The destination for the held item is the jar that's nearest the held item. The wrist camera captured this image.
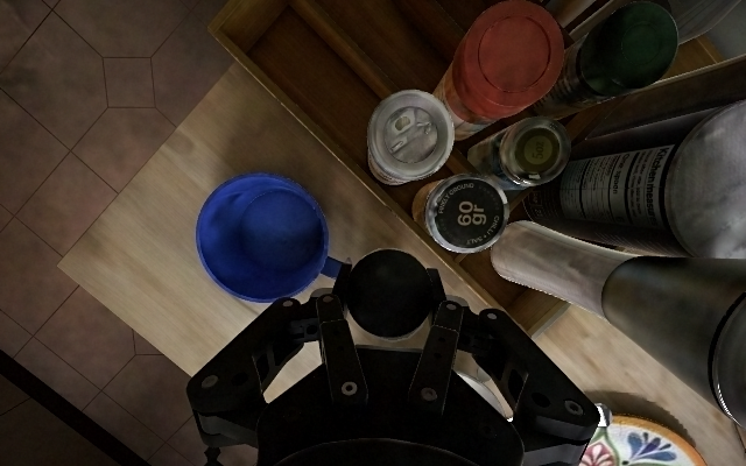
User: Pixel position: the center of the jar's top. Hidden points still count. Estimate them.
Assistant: (393, 309)
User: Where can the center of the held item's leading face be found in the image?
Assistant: (388, 288)
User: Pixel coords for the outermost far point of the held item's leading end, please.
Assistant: (397, 329)
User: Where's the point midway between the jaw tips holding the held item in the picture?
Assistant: (388, 277)
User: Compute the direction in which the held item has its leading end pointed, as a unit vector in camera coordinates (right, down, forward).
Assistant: [0.04, -0.01, 1.00]
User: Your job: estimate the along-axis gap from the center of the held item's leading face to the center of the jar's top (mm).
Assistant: 6.8 mm
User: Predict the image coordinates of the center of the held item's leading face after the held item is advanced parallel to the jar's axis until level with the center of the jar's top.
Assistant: (388, 285)
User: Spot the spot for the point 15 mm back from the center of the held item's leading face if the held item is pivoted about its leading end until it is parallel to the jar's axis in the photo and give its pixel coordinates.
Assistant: (390, 297)
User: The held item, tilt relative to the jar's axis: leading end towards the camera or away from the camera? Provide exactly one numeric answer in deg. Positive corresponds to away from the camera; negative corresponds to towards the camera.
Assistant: +8
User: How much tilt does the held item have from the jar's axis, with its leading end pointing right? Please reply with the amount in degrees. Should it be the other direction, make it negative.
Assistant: +2
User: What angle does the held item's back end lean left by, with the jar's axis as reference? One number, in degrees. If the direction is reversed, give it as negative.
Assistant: +2
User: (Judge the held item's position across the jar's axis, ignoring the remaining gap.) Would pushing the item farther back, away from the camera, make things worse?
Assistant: No
